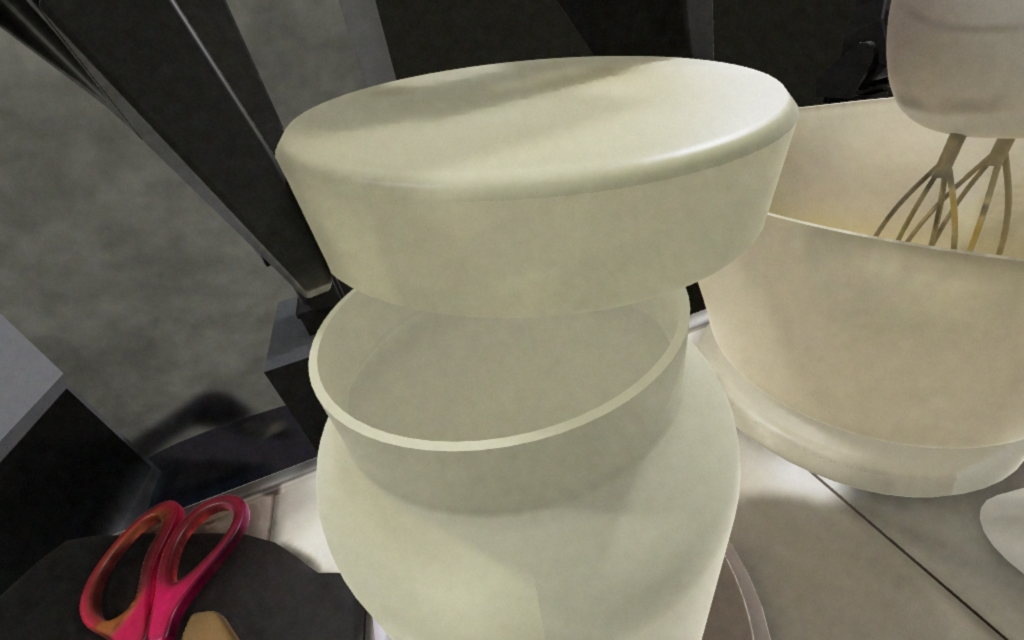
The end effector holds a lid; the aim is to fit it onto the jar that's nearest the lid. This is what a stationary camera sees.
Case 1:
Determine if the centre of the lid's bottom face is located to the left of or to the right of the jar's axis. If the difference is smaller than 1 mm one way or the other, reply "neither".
Right

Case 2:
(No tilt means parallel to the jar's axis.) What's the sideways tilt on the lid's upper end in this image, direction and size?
Right, 4°

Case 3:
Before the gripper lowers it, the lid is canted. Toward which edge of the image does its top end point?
Right

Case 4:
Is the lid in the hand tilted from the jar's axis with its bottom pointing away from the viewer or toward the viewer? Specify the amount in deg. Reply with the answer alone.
4° away

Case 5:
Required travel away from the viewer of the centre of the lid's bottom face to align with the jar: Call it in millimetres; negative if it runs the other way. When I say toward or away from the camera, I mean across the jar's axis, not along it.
-7.1

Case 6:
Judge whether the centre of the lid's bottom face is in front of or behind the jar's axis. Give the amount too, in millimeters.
7.1 mm behind
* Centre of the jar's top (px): (493, 299)
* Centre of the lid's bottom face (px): (529, 188)
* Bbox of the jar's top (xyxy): [307, 223, 690, 451]
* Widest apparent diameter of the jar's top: 388 px
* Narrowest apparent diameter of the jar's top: 214 px

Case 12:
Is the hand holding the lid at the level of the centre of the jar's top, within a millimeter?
No
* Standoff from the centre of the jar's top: 18.1 mm
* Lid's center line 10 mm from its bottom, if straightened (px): (521, 131)
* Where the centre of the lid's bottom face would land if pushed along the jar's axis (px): (540, 272)
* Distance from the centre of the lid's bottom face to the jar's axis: 12.6 mm
